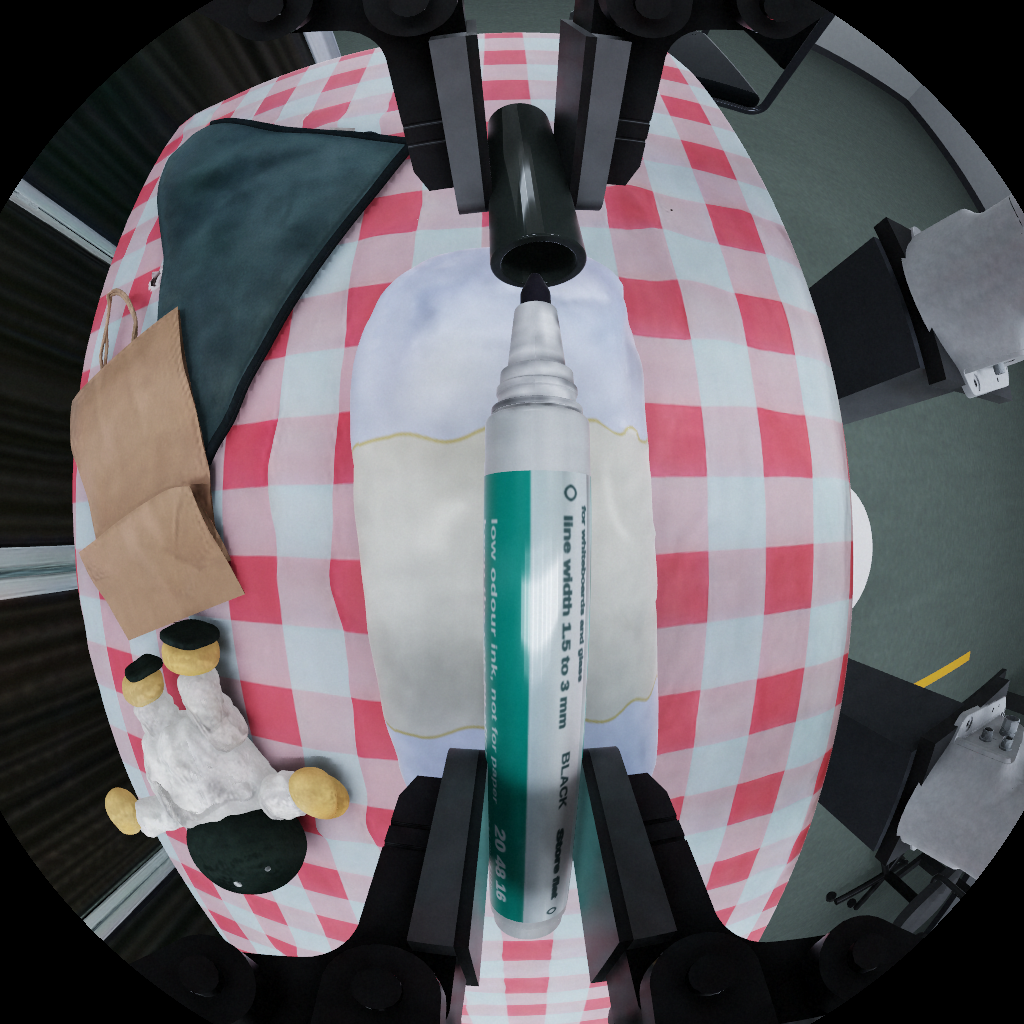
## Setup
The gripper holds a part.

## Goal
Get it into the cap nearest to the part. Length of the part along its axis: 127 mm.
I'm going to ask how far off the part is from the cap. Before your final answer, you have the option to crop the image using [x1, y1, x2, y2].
[380, 160, 640, 420]
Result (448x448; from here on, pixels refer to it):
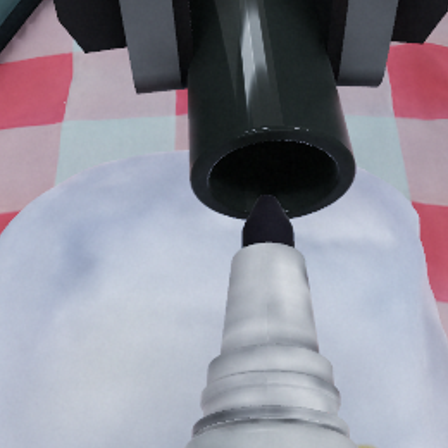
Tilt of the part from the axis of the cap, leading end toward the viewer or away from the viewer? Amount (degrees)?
away, 2 deg
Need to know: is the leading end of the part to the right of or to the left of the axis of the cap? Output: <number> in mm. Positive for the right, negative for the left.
-0.9
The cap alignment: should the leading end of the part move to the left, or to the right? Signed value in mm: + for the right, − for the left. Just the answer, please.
0.9
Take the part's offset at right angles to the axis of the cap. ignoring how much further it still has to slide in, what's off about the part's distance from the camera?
it's too far
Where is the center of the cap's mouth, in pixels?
(273,180)
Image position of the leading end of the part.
(267,198)
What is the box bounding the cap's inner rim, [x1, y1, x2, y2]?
[208, 141, 338, 213]
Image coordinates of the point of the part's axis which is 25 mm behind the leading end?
(271,430)
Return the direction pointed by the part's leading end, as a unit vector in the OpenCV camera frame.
[0.00, -1.00, 0.04]
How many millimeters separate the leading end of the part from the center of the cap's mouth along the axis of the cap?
1.0 mm
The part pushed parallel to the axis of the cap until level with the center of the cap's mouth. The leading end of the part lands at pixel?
(266,190)
